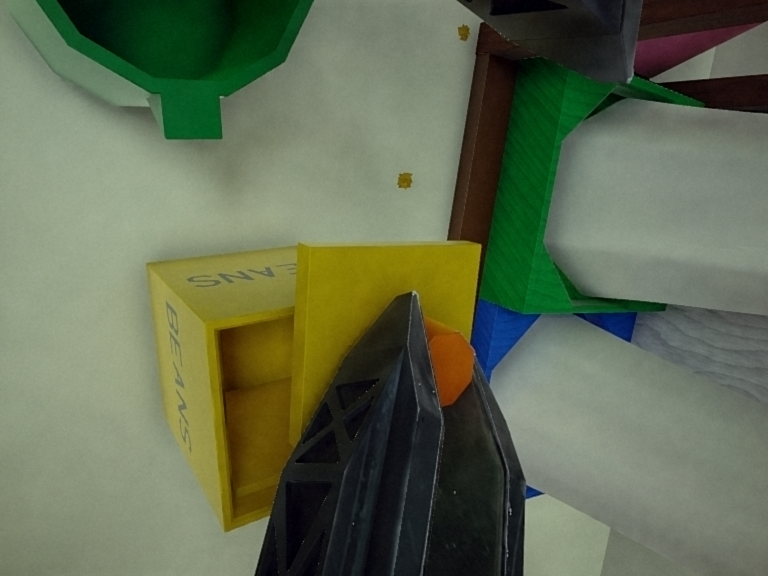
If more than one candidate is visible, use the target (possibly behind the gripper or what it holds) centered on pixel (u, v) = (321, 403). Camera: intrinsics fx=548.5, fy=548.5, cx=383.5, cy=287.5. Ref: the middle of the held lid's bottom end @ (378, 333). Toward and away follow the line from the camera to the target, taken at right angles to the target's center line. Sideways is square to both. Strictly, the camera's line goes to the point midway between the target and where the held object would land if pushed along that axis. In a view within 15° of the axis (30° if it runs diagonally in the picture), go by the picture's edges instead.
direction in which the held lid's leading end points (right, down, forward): [-0.53, -0.23, 0.82]
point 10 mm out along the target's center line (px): (341, 421)
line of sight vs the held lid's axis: 37°
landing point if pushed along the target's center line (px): (368, 328)
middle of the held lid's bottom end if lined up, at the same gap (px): (330, 411)

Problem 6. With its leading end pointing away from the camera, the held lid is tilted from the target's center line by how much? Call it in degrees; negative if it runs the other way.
0

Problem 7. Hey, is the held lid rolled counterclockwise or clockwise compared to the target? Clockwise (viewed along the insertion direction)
clockwise
